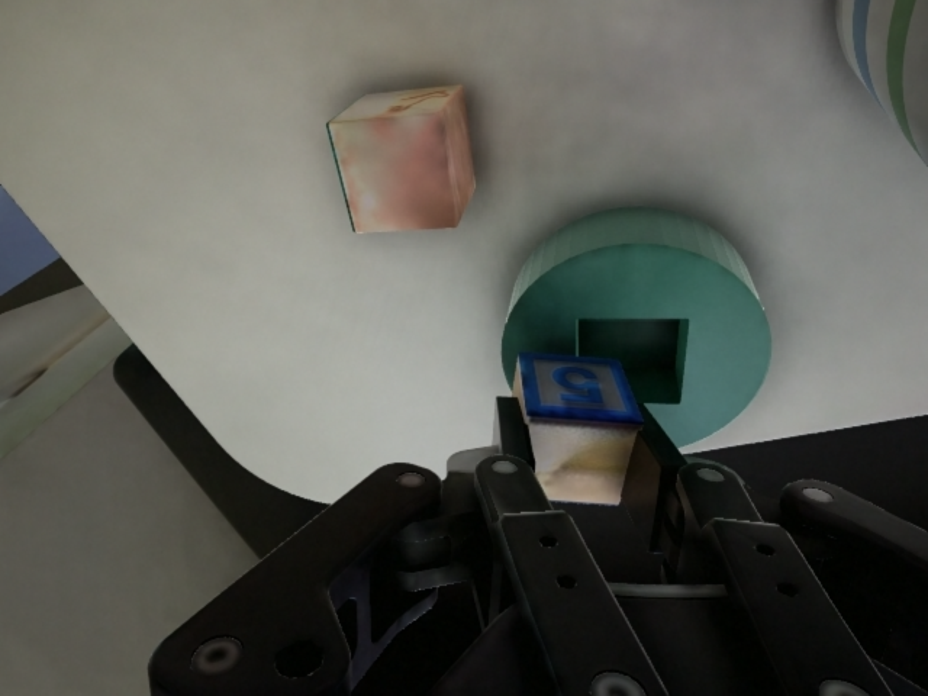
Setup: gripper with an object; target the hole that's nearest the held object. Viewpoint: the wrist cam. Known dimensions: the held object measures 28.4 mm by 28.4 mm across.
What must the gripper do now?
Tilt the object's rear end 11° left and 4° away from the camera, pivoting on its leading end. Turn it 12° counterclockwise, as seen from its rear end. Shift the object 19.2 mm right and 7.7 mm toward the camera. Then push it straight in.
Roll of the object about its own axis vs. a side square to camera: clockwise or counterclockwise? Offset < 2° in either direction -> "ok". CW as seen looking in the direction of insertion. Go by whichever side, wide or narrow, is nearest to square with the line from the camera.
clockwise
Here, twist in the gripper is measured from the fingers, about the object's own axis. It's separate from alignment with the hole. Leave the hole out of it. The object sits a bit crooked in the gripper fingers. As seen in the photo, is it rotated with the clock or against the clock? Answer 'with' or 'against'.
with
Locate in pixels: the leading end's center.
(560, 396)
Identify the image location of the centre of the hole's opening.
(629, 362)
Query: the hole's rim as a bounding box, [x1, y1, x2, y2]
[575, 318, 689, 404]
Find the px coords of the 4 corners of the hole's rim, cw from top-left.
(575, 318), (689, 318), (680, 404), (577, 401)
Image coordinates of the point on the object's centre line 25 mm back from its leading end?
(573, 453)
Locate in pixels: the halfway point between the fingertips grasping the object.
(563, 435)
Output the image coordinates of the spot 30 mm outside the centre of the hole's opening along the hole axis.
(633, 436)
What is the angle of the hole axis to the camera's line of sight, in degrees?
37°
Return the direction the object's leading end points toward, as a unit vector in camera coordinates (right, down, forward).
[0.01, -0.52, 0.86]
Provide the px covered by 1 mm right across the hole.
3.6
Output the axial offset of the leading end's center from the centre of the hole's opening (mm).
6.6 mm
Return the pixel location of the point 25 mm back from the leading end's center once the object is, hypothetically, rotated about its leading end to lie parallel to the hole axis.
(554, 458)
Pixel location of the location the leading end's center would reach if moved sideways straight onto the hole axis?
(630, 377)
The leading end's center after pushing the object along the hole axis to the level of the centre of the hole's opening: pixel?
(561, 381)
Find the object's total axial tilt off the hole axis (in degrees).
11°
